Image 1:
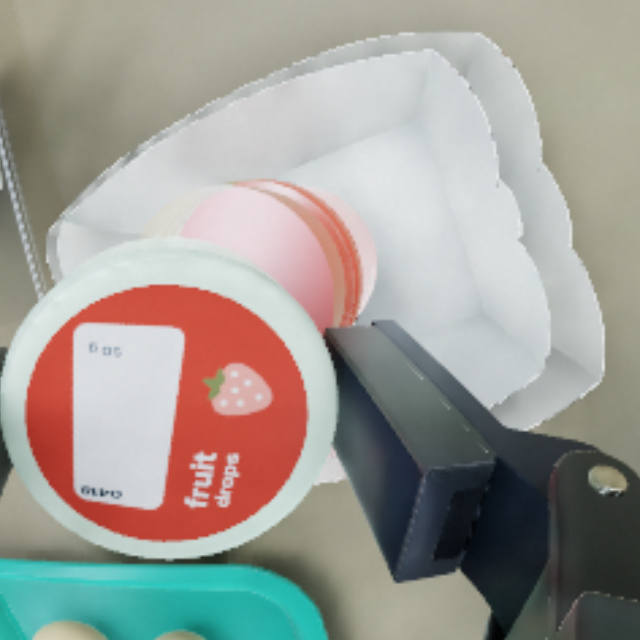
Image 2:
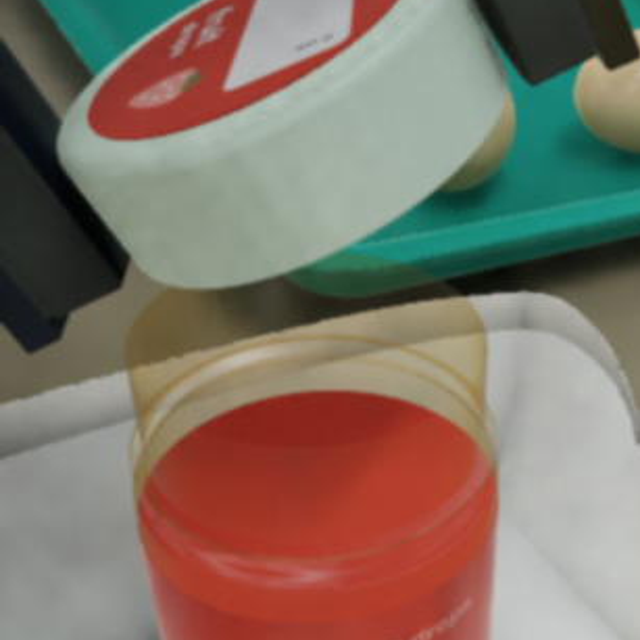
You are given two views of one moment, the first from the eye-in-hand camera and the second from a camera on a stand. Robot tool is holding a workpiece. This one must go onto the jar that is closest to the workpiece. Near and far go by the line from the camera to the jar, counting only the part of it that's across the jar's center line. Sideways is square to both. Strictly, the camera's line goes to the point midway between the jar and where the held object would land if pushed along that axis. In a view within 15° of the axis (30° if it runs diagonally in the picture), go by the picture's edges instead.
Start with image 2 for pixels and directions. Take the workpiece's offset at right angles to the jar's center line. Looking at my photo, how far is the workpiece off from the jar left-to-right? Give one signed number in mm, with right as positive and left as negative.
+3.0 mm
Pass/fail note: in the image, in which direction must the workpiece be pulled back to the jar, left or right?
Left
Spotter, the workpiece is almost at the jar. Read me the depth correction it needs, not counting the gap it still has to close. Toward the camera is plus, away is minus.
+13.4 mm
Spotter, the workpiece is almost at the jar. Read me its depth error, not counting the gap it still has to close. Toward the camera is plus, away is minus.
-13.4 mm
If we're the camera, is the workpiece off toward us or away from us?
away from us
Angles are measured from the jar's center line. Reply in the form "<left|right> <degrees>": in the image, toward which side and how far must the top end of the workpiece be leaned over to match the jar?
right 26
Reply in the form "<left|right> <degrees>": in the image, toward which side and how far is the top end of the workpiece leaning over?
left 26
